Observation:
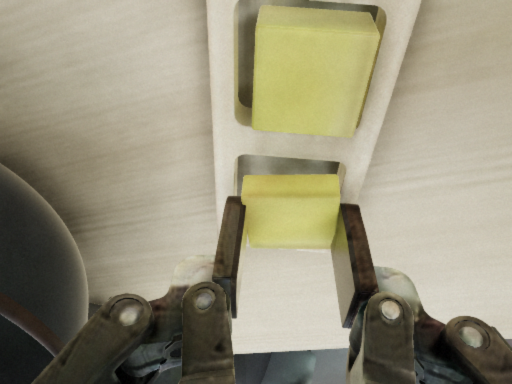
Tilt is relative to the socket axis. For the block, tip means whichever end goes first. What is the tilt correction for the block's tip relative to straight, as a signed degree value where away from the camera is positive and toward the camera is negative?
+7°
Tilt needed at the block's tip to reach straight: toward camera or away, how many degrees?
Away, 7°
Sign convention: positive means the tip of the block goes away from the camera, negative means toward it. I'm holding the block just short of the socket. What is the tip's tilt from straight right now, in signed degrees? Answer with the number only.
-7
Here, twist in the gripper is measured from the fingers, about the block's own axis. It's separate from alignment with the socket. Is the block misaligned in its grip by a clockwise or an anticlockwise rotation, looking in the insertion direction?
Anticlockwise
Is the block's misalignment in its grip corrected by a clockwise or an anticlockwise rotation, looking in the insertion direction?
Clockwise
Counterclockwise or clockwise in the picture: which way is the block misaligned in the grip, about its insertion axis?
counterclockwise
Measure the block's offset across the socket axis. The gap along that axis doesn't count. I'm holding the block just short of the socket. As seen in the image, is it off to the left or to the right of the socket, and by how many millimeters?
To the right, 2.0 mm
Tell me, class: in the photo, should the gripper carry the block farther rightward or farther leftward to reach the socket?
It should carry it farther leftward.
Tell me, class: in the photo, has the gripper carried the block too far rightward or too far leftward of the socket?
It has carried it too far rightward.
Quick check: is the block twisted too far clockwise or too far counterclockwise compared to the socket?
counterclockwise
